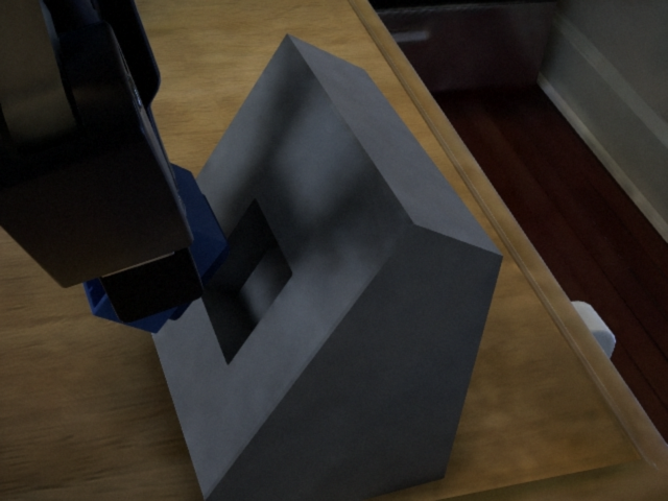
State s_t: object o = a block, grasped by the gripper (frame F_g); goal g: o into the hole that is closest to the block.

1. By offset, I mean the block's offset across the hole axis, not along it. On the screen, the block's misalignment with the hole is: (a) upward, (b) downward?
(a) upward

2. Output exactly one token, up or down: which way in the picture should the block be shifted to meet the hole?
down

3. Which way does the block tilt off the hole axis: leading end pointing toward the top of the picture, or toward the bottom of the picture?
Down

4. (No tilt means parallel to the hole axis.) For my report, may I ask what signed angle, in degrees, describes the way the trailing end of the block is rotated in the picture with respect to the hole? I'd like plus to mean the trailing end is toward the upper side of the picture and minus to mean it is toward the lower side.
+4°

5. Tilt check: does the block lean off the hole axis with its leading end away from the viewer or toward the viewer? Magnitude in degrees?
Away, 5°

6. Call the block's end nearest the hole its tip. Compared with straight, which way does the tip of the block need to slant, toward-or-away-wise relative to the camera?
Toward the camera

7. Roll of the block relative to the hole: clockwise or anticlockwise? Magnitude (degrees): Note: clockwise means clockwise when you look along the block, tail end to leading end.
Anticlockwise, 1°

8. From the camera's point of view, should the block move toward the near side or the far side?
Toward the near side.

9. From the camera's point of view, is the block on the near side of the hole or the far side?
The far side.

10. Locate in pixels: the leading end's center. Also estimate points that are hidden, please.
(189, 256)

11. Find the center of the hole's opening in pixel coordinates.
(241, 280)

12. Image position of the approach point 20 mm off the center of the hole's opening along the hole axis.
(177, 262)

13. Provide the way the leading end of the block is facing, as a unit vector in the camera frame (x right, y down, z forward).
[0.70, 0.29, 0.65]

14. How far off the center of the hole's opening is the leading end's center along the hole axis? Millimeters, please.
14.7 mm

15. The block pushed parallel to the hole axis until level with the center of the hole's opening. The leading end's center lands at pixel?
(235, 269)

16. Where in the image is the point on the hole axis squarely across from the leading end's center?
(194, 267)
